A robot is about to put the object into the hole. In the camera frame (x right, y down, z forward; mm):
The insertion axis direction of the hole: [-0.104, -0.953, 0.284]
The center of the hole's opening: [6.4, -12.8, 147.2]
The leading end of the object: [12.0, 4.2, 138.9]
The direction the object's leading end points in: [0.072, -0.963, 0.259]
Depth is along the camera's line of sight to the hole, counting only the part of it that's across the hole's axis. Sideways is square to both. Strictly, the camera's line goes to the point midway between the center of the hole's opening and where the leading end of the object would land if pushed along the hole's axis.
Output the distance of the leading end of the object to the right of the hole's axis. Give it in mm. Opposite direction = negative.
3.9
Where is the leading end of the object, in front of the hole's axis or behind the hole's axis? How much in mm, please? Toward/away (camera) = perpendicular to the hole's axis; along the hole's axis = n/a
In front, 2.7 mm
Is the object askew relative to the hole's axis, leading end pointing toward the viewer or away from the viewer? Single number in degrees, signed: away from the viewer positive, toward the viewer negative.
-1
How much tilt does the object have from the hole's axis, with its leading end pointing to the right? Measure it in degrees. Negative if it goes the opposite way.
10
